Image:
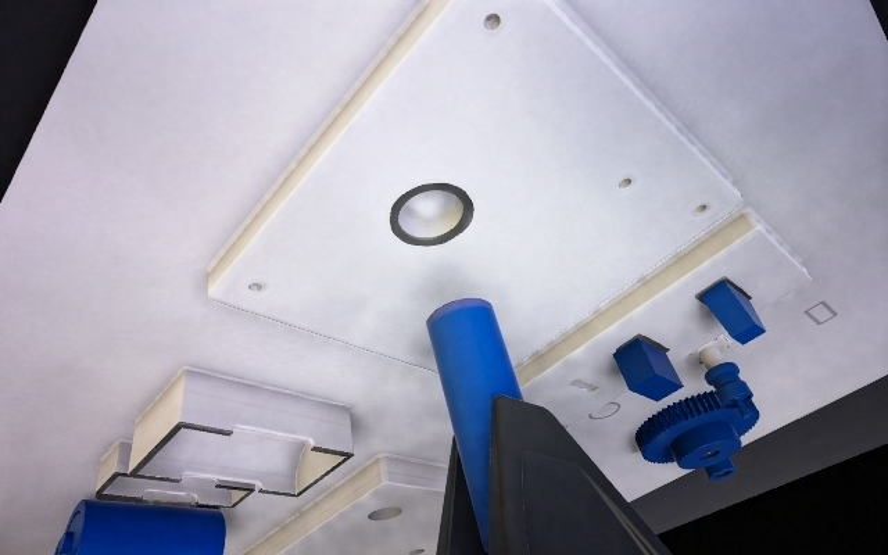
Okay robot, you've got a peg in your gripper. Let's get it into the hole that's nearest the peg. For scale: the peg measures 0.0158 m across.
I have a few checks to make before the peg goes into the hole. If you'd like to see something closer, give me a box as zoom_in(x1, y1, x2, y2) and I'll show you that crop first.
zoom_in(260, 150, 580, 470)
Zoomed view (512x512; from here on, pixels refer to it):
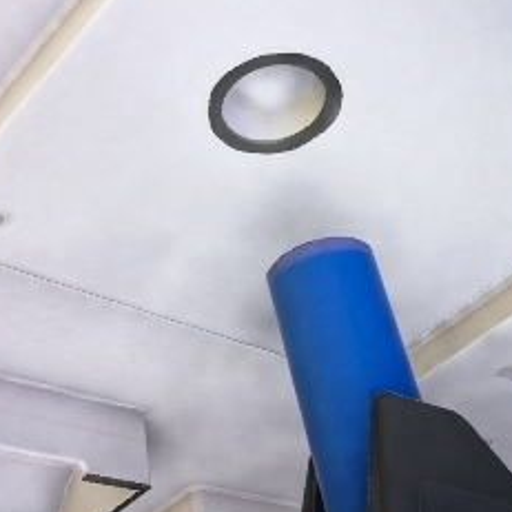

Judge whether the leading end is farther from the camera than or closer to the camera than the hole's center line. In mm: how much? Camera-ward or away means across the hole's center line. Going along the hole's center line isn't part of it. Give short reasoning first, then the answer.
Leading end at (319, 264), hole at (274, 106)
Gap along the axis ≈ 29.7 mm
Pushed straight in, it lands at (280, 122)
Its miss has a component of 16.9 px farther from the camera
Scale that way ≈ 4.42 px/mm
Offset = 16.9 / 4.42 = 3.8 mm
Answer: farther, 3.8 mm

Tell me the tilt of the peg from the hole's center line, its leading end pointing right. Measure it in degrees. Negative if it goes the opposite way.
-1

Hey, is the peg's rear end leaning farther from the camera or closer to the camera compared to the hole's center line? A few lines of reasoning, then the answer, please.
If it were straight, the peg would be seen about 54° from end-on
It's seen about 63° from end-on
Its rear end leans 63 - 54 = 9° farther from the camera, so its leading end points closer to the camera
Answer: farther
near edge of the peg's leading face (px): (312, 238)
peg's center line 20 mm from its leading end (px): (357, 394)
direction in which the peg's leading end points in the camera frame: [-0.24, -0.83, 0.51]
